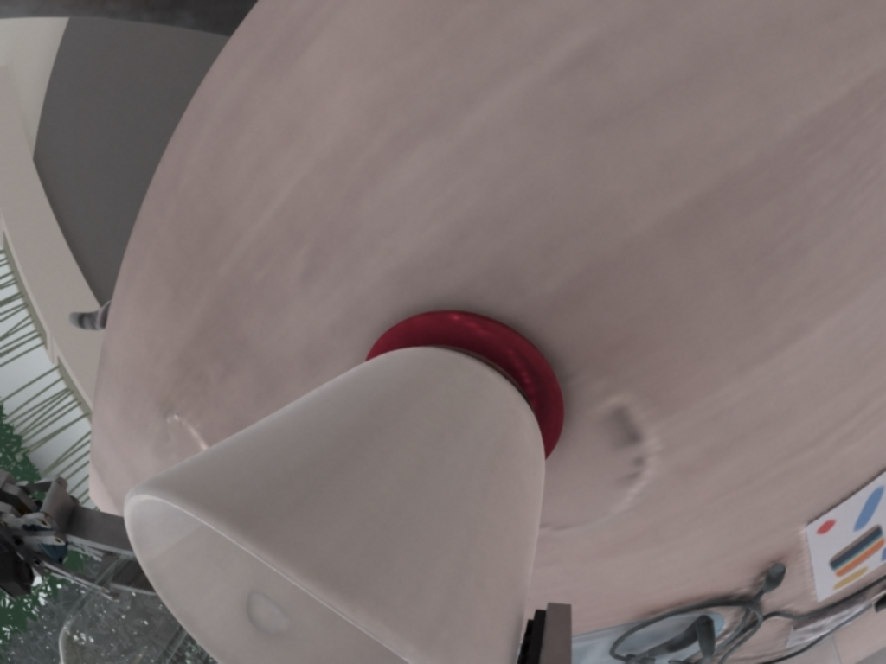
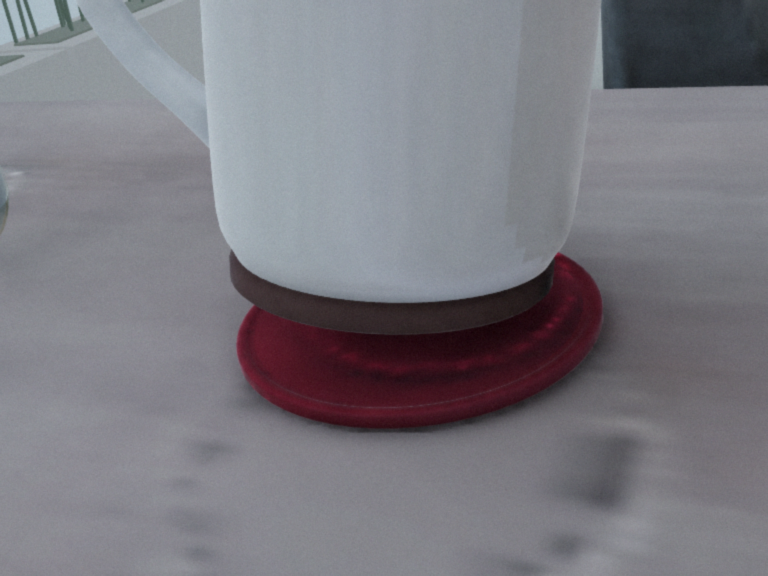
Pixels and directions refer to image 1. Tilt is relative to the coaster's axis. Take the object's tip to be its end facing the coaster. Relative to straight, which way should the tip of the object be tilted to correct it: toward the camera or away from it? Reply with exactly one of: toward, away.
toward

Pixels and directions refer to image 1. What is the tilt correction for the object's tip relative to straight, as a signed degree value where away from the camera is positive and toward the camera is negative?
-9.5°

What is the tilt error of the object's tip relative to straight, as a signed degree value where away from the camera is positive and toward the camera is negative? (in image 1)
+9.5°

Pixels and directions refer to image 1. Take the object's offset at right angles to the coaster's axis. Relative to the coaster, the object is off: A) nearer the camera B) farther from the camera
B

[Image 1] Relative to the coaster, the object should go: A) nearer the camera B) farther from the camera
A

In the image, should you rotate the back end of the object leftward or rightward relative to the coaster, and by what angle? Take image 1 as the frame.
Rightward, 4.6°

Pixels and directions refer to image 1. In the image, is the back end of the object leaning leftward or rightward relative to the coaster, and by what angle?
Leftward, 4.6°

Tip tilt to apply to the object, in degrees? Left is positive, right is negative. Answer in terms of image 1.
+4.6°
